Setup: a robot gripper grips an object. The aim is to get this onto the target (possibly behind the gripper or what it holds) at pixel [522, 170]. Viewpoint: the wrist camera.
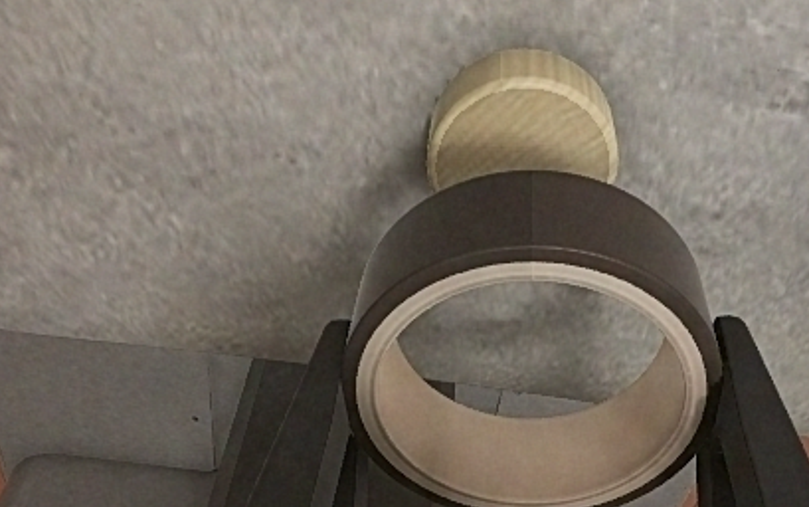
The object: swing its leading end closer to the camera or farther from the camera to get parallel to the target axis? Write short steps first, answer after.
Leading end at (529, 321)
10 mm back along its center line: (529, 368)
If it were straight, that would be at (530, 370)
The difference has a component of 1.5 px closer to the camera
At about 5.37 px/mm, that's 1.5 / 5.37 = 0.3 mm
Its back end leans asin(0.3 / 10) = 2° that way, so its leading end points farther from the camera
Final answer: Closer

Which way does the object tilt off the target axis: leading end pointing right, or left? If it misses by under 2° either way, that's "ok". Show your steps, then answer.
Leading end at (529, 321)
10 mm back along its center line: (529, 368)
If it were straight, that would be at (530, 370)
The difference has a component of 1.6 px left
At about 7.46 px/mm, that's 1.6 / 7.46 = 0.2 mm
Its back end leans asin(0.2 / 10) = 1° that way, so its leading end points right
Final answer: ok

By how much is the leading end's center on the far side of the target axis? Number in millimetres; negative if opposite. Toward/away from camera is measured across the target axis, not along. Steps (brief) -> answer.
Leading end at (529, 321), target at (522, 170)
Gap along the axis ≈ 33.6 mm
Pushed straight on, it lands at (524, 193)
Its miss has a component of 23.1 px farther from the camera
Scale that way ≈ 5.16 px/mm
Offset = 23.1 / 5.16 = 4.5 mm
Final answer: 4.5

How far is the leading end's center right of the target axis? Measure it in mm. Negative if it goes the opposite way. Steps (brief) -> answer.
Leading end at (529, 321), target at (522, 170)
Gap along the axis ≈ 33.6 mm
Pushed straight on, it lands at (524, 193)
Its miss has a component of 0.9 px right
Scale that way ≈ 5.91 px/mm
Offset = 0.9 / 5.91 = 0.2 mm
Final answer: 0.2
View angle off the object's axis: 39°
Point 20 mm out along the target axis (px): (524, 240)
